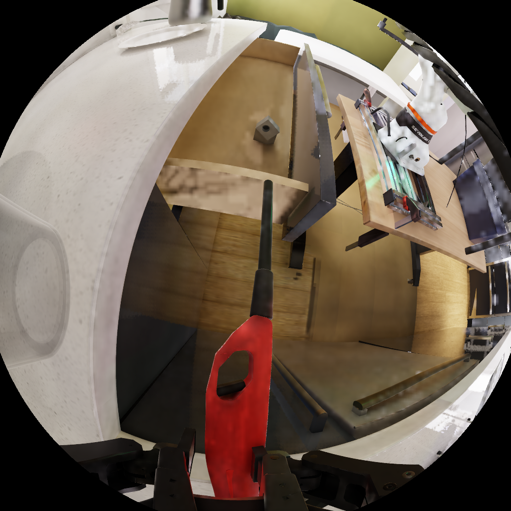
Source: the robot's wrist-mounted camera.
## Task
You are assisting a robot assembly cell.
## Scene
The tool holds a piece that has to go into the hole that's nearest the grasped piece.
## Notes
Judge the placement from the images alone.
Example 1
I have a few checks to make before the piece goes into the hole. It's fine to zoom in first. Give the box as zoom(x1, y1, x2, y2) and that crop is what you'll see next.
zoom(220, 110, 320, 210)
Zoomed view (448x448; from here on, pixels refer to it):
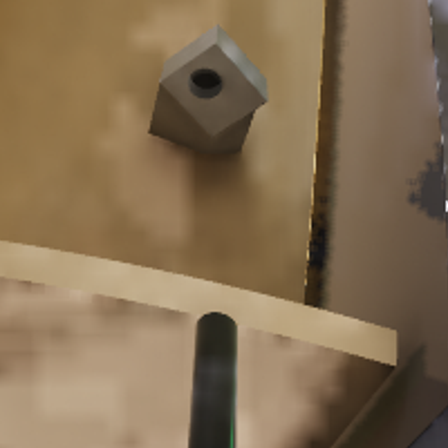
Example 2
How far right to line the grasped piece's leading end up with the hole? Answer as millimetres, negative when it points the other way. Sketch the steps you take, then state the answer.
Leading end at (216, 327), hole at (205, 83)
Gap along the axis ≈ 171.8 mm
Pushed straight in, it lands at (230, 83)
Its miss has a component of 25.6 px right
Scale that way ≈ 2.56 px/mm
Offset = 25.6 / 2.56 = 10.0 mm
So: -10.0
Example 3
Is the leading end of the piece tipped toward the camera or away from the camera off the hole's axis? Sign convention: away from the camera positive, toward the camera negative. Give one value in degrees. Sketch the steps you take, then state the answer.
Leading end at (216, 327)
30 mm back along its center line: (212, 412)
If it were straight, that would be at (211, 410)
The difference has a component of 1.2 px away from the camera
At about 3.45 px/mm, that's 1.2 / 3.45 = 0.3 mm
Its back end leans asin(0.3 / 30) = 1° that way, so its leading end points toward the camera
So: -1
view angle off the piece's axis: 37 deg
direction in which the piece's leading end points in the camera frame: [0.08, -0.86, 0.51]
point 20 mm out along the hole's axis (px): (202, 100)
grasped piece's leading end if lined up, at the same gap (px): (174, 328)
